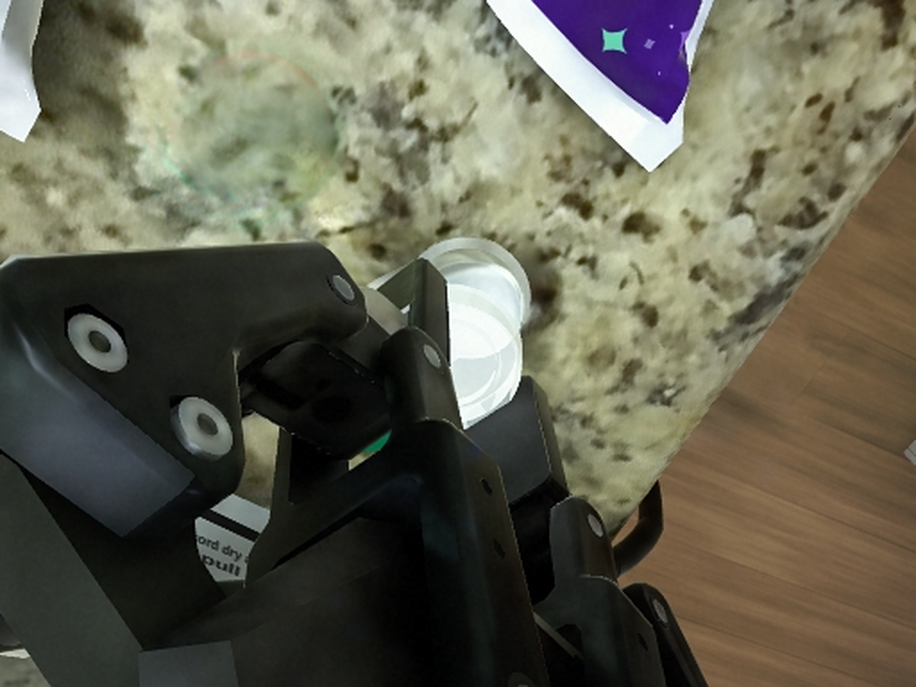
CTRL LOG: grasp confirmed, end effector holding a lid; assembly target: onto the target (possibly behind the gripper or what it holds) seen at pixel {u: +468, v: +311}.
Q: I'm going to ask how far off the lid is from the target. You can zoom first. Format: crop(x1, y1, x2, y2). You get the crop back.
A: crop(310, 180, 570, 440)
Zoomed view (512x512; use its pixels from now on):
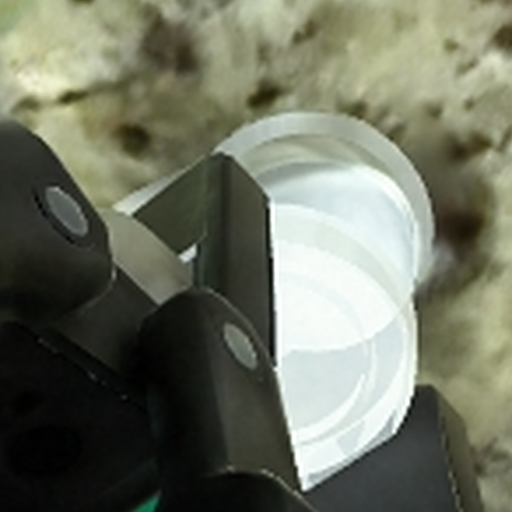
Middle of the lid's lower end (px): (269, 335)
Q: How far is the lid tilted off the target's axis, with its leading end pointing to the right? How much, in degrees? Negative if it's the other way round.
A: 4
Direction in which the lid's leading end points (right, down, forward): [0.02, -0.51, 0.86]
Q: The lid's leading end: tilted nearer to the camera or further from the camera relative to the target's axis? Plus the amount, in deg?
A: Nearer, 2°
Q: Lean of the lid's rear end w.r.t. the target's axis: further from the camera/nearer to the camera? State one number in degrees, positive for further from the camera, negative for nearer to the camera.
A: 2
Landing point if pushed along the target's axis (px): (263, 248)
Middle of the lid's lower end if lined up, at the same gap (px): (324, 347)
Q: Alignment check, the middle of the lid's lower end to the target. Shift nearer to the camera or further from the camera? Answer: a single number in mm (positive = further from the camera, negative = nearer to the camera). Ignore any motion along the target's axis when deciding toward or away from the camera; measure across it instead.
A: 2
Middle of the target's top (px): (312, 258)
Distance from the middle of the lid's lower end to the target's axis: 6 mm
